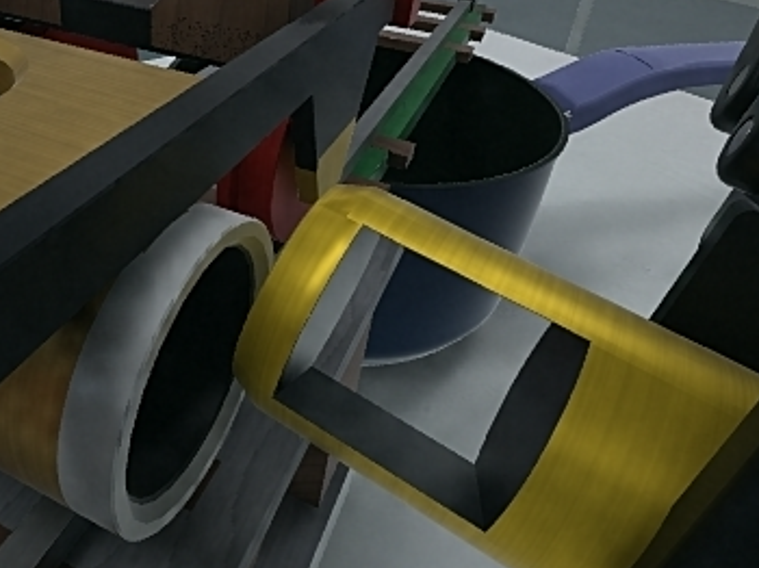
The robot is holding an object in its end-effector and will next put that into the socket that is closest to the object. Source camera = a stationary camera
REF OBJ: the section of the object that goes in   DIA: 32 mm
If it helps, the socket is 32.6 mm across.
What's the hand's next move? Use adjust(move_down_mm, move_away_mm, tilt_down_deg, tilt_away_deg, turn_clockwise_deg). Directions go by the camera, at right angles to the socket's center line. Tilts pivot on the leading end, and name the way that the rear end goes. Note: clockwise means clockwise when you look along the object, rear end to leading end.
adjust(14.8, -3.4, -9, -4, 0)
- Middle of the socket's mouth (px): [206, 372]
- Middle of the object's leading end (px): [290, 280]
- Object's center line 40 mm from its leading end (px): [597, 453]
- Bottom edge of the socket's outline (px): [153, 512]
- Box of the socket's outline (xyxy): [129, 240, 265, 512]
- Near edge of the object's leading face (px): [272, 263]
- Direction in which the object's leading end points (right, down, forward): [-0.84, -0.45, 0.31]
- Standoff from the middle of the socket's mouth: 5.1 mm
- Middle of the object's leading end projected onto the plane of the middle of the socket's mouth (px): [255, 267]
